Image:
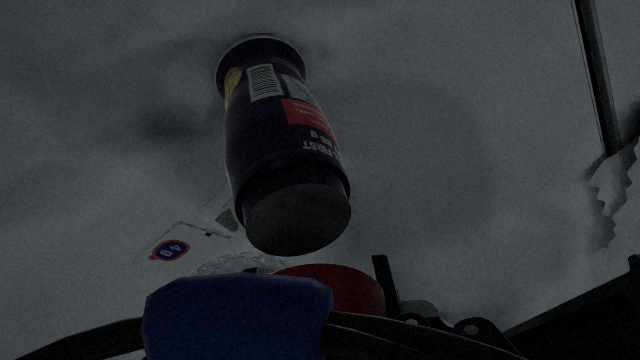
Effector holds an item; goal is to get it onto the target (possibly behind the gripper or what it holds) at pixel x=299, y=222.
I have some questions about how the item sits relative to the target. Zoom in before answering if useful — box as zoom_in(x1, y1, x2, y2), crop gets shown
zoom_in(180, 90, 450, 360)
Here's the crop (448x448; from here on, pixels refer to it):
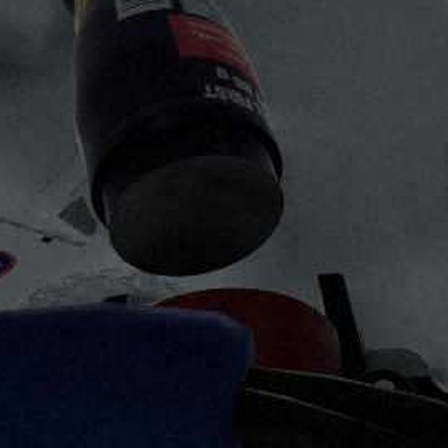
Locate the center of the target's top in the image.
(197, 220)
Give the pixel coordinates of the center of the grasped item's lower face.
(225, 355)
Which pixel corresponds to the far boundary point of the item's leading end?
(239, 411)
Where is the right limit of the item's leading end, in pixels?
(339, 341)
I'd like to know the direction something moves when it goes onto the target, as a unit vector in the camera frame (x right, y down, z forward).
[-0.22, -0.68, 0.70]
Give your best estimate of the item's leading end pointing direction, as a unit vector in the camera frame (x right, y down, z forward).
[-0.06, -0.69, 0.72]
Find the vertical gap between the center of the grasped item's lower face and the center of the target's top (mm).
29.2
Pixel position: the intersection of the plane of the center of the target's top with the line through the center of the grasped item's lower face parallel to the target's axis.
(199, 254)
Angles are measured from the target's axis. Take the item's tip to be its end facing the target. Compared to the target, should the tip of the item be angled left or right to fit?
Left.
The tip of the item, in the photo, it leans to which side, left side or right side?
right
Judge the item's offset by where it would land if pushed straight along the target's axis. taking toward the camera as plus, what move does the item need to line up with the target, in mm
+12.6 mm
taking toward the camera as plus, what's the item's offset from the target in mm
-12.6 mm
